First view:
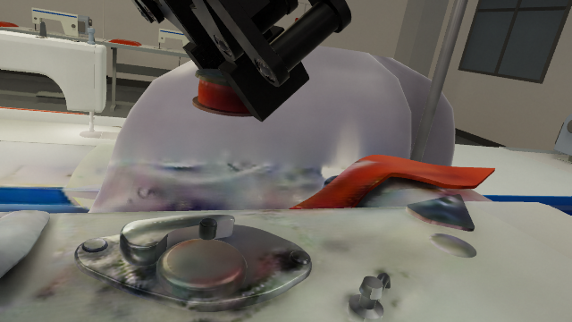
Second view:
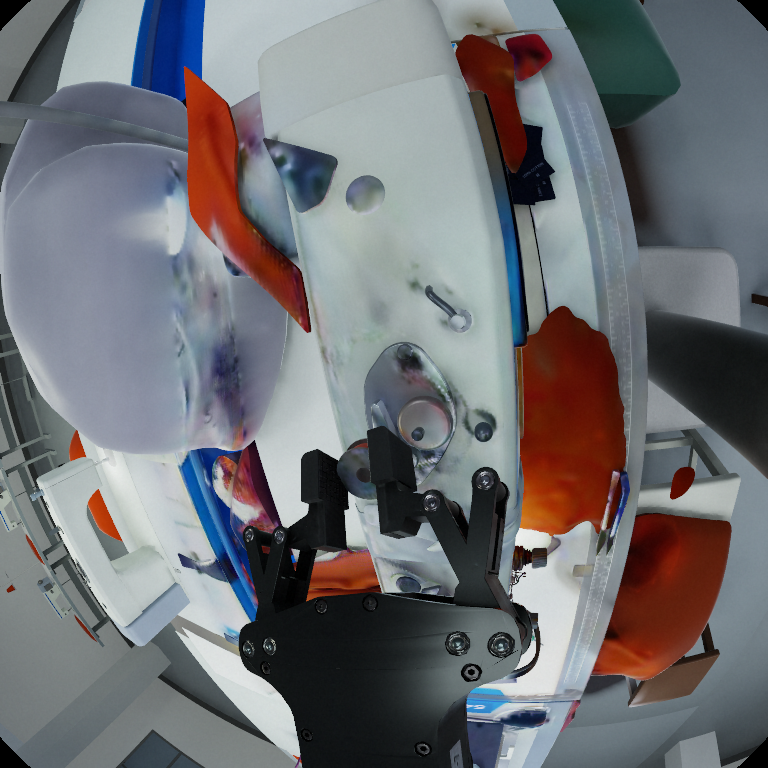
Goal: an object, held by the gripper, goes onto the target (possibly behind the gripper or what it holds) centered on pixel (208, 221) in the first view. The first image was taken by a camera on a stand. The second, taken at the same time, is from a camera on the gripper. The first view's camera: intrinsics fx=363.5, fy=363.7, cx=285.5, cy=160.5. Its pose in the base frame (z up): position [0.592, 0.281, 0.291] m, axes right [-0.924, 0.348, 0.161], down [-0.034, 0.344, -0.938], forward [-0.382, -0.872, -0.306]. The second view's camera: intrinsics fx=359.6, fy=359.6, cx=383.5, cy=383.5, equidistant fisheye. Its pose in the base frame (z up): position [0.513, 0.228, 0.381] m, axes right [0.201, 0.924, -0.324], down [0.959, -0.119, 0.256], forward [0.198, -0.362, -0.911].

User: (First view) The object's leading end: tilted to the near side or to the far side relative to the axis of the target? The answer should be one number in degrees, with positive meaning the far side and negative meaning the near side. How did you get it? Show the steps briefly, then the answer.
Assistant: If it were straight, the object would be seen about 79° from end-on
It's seen about 75° from end-on
Its rear end leans 79 - 75 = 4° to the near side, so its leading end points to the far side
=> 4

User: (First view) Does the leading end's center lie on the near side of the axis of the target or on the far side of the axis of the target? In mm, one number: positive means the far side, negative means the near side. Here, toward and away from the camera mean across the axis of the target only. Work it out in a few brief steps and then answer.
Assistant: The first view: leading end at (228, 106), target at (208, 221)
The second view: leading end at (372, 463), target at (416, 436)
Let g be the gap along the axis, d the offset away from the first view's camera, and s the offset to the right in the first view
s ≈ 2.1 mm
In the first view it looks 34.7 mm out along the axis: 0.88 g + 0.48 d = 34.7
In the second view it looks -8.5 mm across the axis (right is positive): -0.89 d - 0.45 s = -8.5
Solving: g = 34.8 mm, d = 8.5 mm
=> 8.5
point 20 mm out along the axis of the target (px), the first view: (215, 160)
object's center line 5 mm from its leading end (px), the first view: (229, 90)
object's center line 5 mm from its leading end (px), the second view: (368, 470)
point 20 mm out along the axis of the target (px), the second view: (404, 455)
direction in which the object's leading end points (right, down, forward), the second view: [0.25, -0.28, 0.93]
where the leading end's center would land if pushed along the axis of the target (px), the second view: (399, 429)
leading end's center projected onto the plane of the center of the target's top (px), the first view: (216, 209)

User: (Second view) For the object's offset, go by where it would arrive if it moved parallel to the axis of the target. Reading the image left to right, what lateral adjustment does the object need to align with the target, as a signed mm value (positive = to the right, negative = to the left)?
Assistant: +8.4 mm

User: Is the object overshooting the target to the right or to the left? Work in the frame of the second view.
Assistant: left
